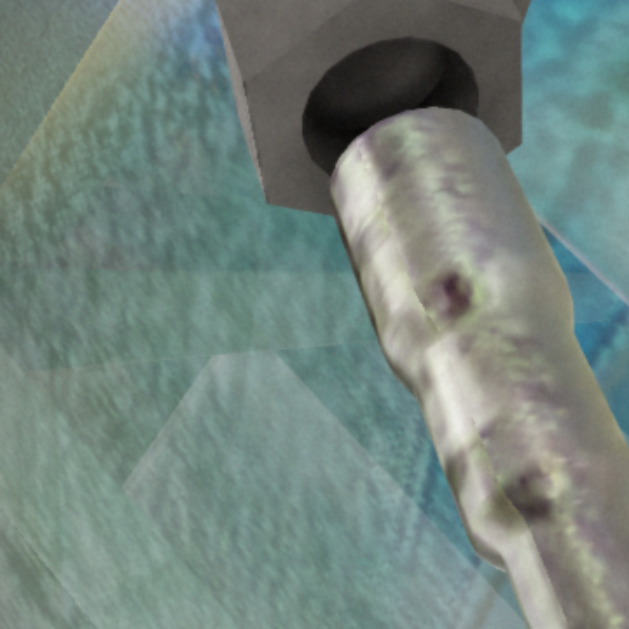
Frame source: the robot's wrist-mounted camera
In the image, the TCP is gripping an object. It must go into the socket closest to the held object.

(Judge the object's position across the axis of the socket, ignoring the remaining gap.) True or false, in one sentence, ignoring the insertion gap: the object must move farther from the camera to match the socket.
False, it must not move farther from the camera.
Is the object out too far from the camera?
Yes
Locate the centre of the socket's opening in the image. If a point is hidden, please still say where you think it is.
(391, 115)
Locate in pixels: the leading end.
(415, 177)
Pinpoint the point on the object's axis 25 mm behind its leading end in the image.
(470, 309)
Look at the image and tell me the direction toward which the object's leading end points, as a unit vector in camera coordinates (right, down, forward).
[-0.29, -0.73, 0.62]
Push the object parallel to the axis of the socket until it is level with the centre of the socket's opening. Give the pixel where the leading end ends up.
(392, 126)
